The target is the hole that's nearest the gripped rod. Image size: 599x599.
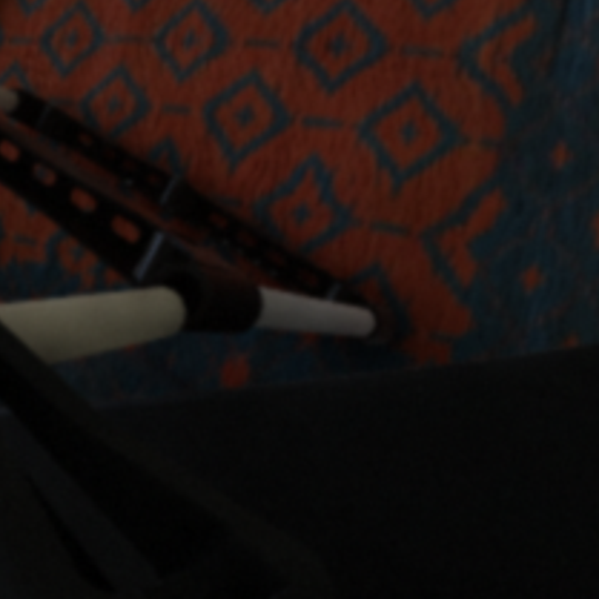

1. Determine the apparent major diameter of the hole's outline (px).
49 px
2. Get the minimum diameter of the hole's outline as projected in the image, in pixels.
42 px
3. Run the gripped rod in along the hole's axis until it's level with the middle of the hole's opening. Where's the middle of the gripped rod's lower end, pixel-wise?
[174, 313]
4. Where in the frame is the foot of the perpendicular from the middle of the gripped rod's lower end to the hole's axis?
[168, 294]
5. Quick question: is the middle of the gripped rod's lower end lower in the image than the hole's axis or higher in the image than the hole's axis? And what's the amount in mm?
Lower, 5.1 mm
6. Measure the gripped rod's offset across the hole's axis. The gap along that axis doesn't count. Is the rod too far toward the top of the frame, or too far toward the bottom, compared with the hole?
Too far toward the bottom
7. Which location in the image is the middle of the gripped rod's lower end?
[162, 312]
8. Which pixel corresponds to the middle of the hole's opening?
[180, 295]
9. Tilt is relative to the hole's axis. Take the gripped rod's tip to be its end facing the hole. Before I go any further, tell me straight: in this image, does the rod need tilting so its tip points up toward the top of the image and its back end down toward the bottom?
No
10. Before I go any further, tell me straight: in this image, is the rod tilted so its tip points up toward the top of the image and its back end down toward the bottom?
Yes
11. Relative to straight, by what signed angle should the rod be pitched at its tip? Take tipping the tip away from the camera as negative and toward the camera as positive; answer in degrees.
+6°
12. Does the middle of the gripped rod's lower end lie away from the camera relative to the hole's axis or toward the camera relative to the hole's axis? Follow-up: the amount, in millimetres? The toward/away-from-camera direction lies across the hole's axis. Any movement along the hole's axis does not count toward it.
Away, 1.2 mm
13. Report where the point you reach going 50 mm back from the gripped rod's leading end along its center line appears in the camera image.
[60, 329]
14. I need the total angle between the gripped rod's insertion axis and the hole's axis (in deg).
9°
